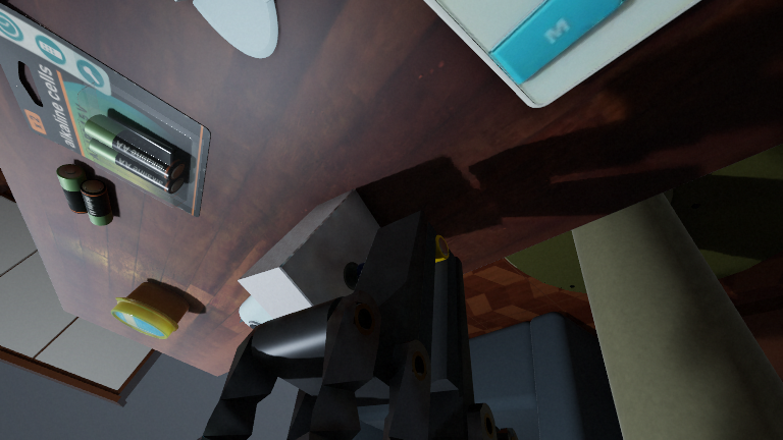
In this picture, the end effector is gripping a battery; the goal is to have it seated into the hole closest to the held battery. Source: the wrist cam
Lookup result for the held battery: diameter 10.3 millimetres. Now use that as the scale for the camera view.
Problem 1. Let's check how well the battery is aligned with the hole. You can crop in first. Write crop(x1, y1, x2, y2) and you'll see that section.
crop(290, 230, 400, 340)
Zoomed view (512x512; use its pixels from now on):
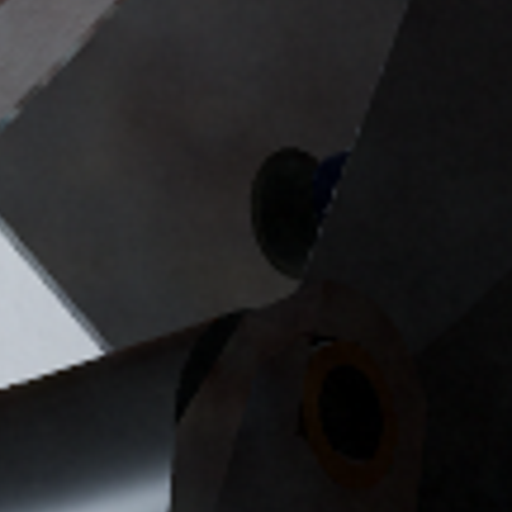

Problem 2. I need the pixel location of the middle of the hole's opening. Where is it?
(298, 213)

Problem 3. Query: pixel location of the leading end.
(332, 207)

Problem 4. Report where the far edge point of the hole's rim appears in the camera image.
(333, 205)

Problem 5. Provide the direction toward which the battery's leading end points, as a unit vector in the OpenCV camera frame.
[-0.81, 0.35, 0.48]

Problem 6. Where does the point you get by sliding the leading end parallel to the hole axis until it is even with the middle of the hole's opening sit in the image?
(284, 218)

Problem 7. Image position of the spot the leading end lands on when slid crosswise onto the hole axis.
(346, 202)

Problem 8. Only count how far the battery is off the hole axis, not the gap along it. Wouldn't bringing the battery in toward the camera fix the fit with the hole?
No

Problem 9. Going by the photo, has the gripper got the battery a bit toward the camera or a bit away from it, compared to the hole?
A bit toward the camera, 2 mm.

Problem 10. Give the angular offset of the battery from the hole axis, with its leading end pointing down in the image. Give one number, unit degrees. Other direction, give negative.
+5

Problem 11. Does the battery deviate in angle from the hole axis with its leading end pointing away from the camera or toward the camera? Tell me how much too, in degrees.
Toward, 4 degrees
